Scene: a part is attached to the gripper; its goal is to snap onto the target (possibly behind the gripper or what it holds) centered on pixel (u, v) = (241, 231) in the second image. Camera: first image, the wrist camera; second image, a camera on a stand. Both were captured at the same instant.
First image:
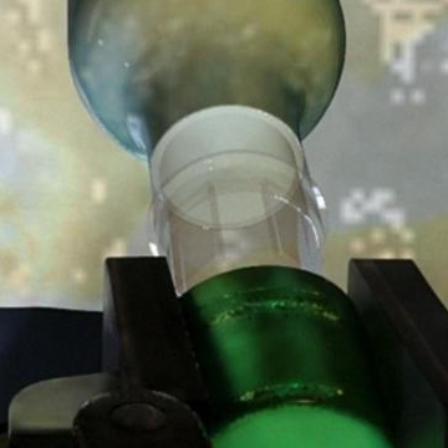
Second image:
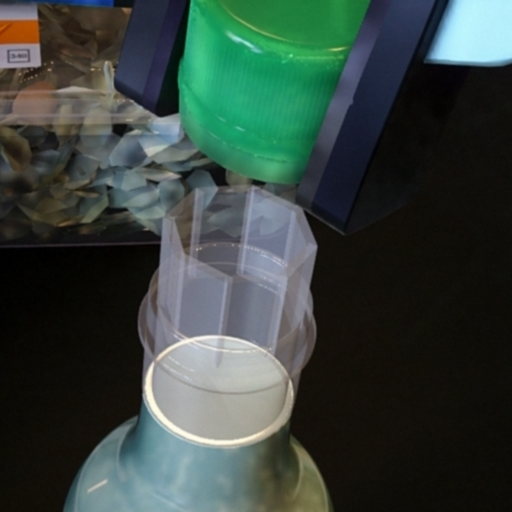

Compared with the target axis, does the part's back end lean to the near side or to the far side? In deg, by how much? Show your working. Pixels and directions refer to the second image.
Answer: If it were straight, the part would be seen about 55° from end-on
It's seen about 50° from end-on
Its back end leans 55 - 50 = 5° to the near side, so its leading end points to the far side
So: Near side, 5°
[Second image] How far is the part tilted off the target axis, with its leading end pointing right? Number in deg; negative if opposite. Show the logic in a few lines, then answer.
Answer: Leading end at (275, 118)
10 mm back along its center line: (286, 56)
If it were straight, that would be at (284, 52)
The difference has a component of 2.6 px right
At about 8.08 px/mm, that's 2.6 / 8.08 = 0.3 mm
Its back end leans asin(0.3 / 10) = 2° that way, so its leading end points left
So: -2
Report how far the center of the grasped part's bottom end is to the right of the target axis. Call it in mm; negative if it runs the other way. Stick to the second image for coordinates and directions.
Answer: 2.4
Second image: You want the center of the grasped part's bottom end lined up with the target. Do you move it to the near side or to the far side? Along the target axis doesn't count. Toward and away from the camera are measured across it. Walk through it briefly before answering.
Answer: The second image: leading end at (275, 118), target at (241, 231)
The first image: leading end at (255, 341), target at (253, 310)
Let g be the gap along the axis, d the offset away from the second image's camera, and s the offset to the right in the second image
s ≈ 2.4 mm
In the second image it looks 15.2 mm out along the axis: 0.76 g + 0.65 d - 0.01 s = 15.2
In the first image it looks 3.6 mm out along the axis: 0.67 g - 0.7 d - 0.25 s = 3.6
Solving: g = 13.8 mm, d = 7.2 mm
So: Near side
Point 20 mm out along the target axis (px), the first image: (272, 425)
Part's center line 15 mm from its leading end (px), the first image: (280, 441)
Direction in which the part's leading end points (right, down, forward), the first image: [-0.02, -0.54, 0.84]
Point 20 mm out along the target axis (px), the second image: (257, 107)
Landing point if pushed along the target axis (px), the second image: (263, 200)
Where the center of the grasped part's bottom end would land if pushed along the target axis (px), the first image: (243, 266)
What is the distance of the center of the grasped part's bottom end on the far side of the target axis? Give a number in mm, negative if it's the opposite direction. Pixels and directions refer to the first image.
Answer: -7.6
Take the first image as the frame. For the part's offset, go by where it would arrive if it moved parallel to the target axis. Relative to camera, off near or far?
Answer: Near
